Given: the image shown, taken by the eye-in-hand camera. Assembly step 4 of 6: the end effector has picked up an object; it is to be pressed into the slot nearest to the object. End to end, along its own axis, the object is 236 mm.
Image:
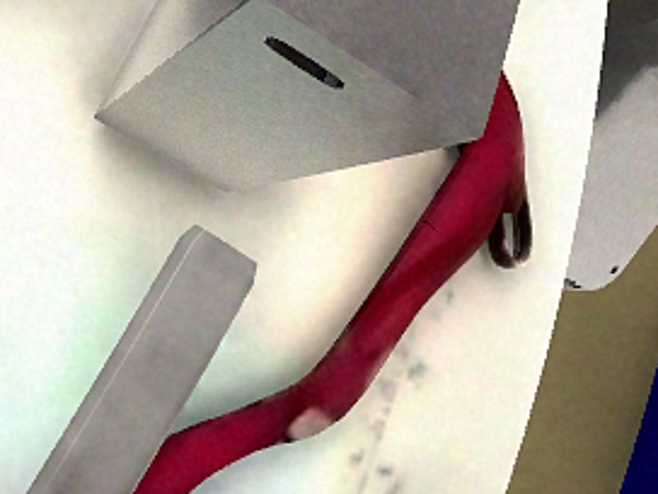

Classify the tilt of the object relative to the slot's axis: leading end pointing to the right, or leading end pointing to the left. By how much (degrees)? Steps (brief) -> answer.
Leading end at (226, 244)
20 mm back along its center line: (146, 384)
If it were straight, that would be at (158, 390)
The difference has a component of 13.8 px to the left
At about 8.31 px/mm, that's 13.8 / 8.31 = 1.7 mm
Its back end leans asin(1.7 / 20) = 5° that way, so its leading end points to the right
Final answer: Right, 5°

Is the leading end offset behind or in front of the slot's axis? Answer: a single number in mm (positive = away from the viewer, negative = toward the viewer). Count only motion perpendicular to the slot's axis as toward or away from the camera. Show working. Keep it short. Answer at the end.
Leading end at (226, 244), slot at (304, 63)
Gap along the axis ≈ 26.7 mm
Pushed straight in, it lands at (305, 66)
Its miss has a component of 2.2 px away from the viewer
Scale that way ≈ 3.12 px/mm
Offset = 2.2 / 3.12 = 0.7 mm
Final answer: 0.7
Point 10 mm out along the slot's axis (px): (277, 127)
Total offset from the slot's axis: 0.8 mm
